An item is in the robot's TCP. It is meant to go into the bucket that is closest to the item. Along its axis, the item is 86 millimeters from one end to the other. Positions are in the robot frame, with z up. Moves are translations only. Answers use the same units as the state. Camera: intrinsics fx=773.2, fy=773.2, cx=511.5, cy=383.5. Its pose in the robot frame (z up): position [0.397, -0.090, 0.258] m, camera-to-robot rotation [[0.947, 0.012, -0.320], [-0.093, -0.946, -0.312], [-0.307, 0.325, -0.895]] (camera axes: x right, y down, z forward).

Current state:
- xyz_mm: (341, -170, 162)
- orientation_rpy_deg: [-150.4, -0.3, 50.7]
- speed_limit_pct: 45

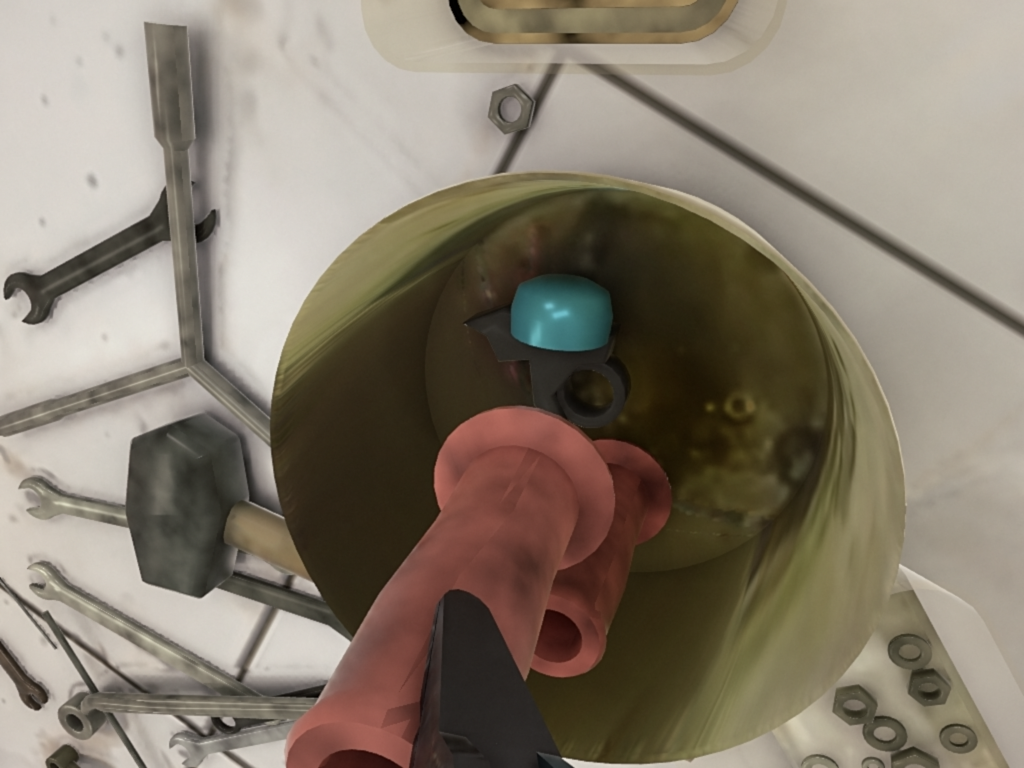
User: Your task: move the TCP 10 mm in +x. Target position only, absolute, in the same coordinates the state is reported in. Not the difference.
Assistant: (351, -170, 162)
